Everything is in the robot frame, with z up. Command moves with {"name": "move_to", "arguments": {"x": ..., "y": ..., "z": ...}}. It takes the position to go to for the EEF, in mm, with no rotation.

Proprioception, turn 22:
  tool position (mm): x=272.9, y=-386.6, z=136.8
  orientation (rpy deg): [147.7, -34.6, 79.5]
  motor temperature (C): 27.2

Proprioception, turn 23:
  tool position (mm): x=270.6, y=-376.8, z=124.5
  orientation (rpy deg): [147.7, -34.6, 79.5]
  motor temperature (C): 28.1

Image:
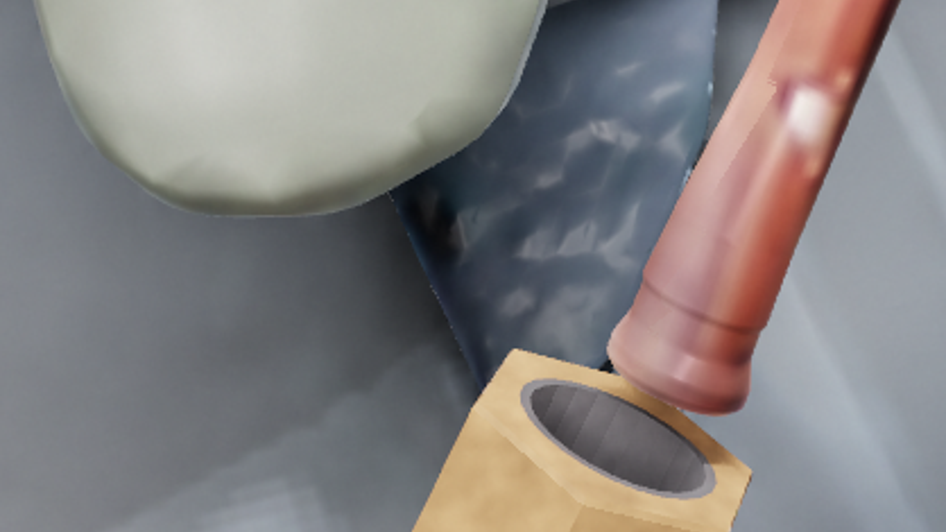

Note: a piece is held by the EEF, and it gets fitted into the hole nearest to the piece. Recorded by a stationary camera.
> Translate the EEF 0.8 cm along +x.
{"name": "move_to", "arguments": {"x": 278.6, "y": -376.8, "z": 124.5}}

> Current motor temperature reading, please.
28.1 C
